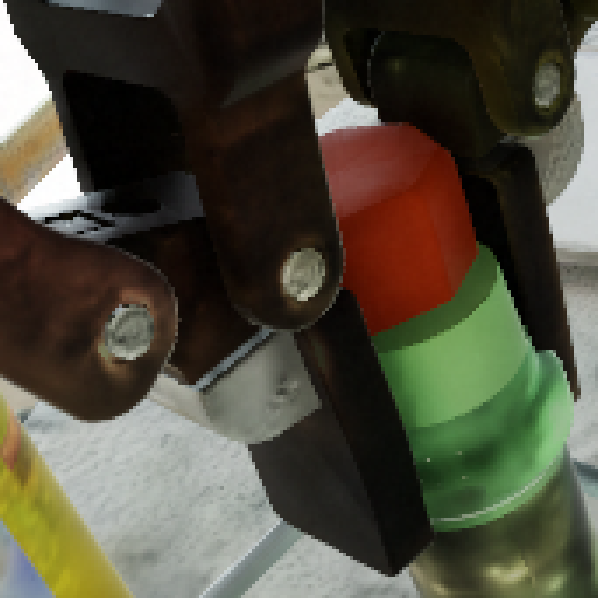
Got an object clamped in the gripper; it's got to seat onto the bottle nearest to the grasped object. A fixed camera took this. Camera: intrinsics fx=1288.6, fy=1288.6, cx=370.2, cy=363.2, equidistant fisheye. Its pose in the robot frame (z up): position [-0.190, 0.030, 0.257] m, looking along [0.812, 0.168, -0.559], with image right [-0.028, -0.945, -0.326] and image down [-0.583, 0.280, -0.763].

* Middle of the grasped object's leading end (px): x=369, y=274
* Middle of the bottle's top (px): x=402, y=290
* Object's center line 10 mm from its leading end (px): x=345, y=199
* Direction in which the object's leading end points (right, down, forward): [0.26, 0.78, 0.57]
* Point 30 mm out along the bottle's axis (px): x=307, y=51
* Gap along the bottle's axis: 1.5 mm
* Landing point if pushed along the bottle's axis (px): x=373, y=285
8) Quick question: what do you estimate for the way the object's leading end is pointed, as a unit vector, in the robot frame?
[0.00, 0.07, -1.00]
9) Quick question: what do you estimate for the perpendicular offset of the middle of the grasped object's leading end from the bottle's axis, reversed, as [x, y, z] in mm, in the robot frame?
[-2.9, -3.3, 0.0]
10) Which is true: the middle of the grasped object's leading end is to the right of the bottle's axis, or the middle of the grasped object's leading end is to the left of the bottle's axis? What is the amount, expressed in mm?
2.7 mm left
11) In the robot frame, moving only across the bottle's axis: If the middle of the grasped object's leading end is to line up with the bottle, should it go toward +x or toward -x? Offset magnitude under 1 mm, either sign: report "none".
-x
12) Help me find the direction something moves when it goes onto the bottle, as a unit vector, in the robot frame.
[0.00, 0.00, -1.00]
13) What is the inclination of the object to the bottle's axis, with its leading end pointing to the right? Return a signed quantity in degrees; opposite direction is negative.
-4
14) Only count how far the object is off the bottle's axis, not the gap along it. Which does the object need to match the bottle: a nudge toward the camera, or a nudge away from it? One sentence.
It needs a nudge toward the camera.
